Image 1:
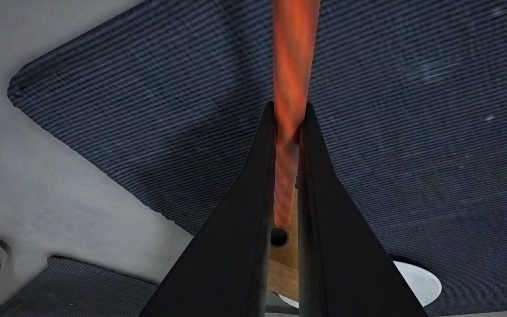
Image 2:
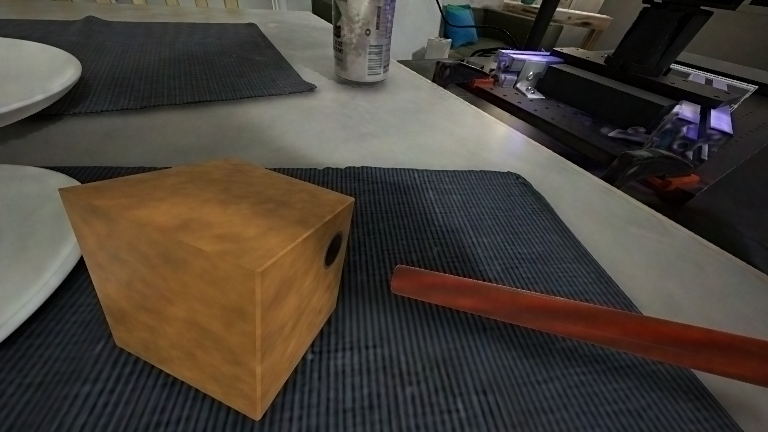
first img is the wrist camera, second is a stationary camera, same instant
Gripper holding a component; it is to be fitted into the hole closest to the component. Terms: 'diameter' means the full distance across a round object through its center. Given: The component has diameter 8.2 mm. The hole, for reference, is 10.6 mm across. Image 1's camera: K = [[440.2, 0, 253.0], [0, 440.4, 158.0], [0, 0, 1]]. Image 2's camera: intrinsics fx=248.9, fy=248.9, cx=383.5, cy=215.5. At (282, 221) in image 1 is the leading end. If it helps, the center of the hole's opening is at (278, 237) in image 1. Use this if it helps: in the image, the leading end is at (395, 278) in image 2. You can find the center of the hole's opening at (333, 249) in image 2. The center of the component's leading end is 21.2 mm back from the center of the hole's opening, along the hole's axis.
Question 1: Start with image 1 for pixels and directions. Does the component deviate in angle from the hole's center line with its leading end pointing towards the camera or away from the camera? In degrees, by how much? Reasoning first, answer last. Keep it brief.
If it were straight, the component would be seen about 28° from end-on
It's seen about 13° from end-on
Its tail end leans 28 - 13 = 15° towards the camera, so its leading end points away from the camera
Answer: Away, 15°
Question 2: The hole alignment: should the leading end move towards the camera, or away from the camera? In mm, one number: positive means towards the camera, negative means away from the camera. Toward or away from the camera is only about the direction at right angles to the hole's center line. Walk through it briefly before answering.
Image 1: leading end at (282, 221), hole at (278, 237)
Image 2: leading end at (395, 278), hole at (333, 249)
Let g be the gap along the axis, d the offset away from image 1's camera, and s the offset to the right in image 1
s ≈ 2.2 mm
In image 1 it looks 8.6 mm out along the axis: 0.44 g + 0.9 d - 0.01 s = 8.6
In image 2 it looks 19.6 mm out along the axis: 0.95 g + 0.27 d - 0.16 s = 19.6
Solving: g = 21.2 mm, d = -0.8 mm
Answer: -0.8
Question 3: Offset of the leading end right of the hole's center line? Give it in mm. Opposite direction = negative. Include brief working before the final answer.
Leading end at (282, 221), hole at (278, 237)
Gap along the axis ≈ 21.2 mm
Pushed straight in, it lands at (281, 238)
Its miss has a component of 3.8 px right
Scale that way ≈ 1.74 px/mm
Offset = 3.8 / 1.74 = 2.2 mm
Answer: 2.2
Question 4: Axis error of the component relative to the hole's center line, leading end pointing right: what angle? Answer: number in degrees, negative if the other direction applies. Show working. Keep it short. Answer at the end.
Leading end at (282, 221)
50 mm back along its center line: (283, 194)
If it were straight, that would be at (283, 167)
The difference has a component of 0.8 px right
At about 2.3 px/mm, that's 0.8 / 2.3 = 0.3 mm
Its tail end leans asin(0.3 / 50) = 0° that way
Answer: 0
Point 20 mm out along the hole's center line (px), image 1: (278, 220)
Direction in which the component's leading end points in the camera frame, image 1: [0.05, 0.36, 0.93]
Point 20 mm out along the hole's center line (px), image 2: (393, 272)
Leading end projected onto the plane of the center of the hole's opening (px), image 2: (330, 253)
